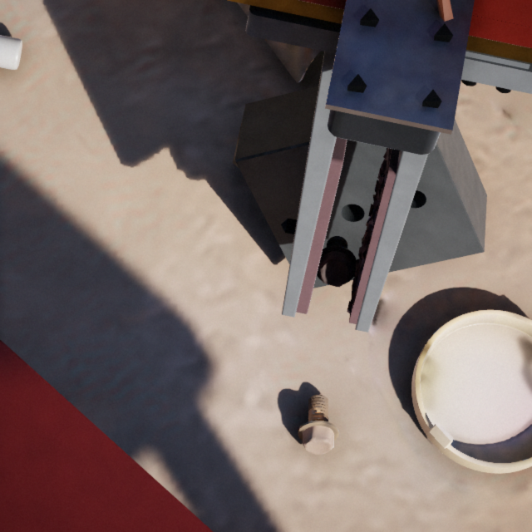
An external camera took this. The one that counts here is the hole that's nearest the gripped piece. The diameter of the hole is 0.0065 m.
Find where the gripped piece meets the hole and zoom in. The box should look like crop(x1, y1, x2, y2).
crop(250, 170, 430, 350)
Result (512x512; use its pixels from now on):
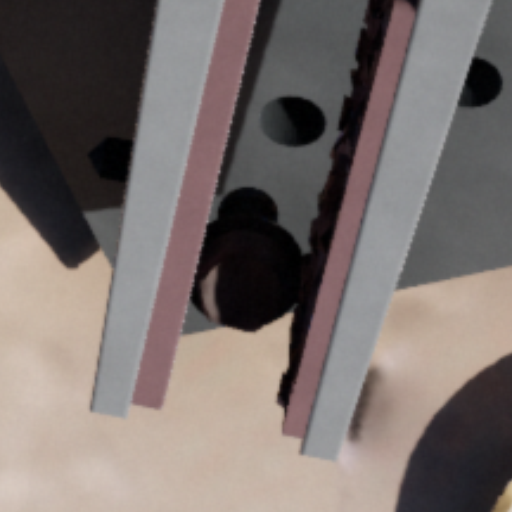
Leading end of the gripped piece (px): [248, 212]
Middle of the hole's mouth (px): [292, 121]
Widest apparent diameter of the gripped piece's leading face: 61 px
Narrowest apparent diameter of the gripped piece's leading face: 55 px
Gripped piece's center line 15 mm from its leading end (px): [243, 278]
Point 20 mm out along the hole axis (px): [275, 262]
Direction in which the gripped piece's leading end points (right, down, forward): [0.06, -0.42, 0.90]
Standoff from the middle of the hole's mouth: 10.2 mm
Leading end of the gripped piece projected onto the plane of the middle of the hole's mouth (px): [257, 140]
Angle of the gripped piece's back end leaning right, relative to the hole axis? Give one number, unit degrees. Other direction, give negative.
1
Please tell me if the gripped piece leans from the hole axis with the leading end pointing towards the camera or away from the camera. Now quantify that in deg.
Away, 19 degrees
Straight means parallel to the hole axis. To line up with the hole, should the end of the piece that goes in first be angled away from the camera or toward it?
toward
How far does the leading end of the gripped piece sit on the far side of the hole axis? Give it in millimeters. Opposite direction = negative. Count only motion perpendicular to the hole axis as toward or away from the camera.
3.1
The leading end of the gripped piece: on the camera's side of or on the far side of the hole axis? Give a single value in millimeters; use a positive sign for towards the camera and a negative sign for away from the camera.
-3.1
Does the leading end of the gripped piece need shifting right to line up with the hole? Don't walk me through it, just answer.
Yes
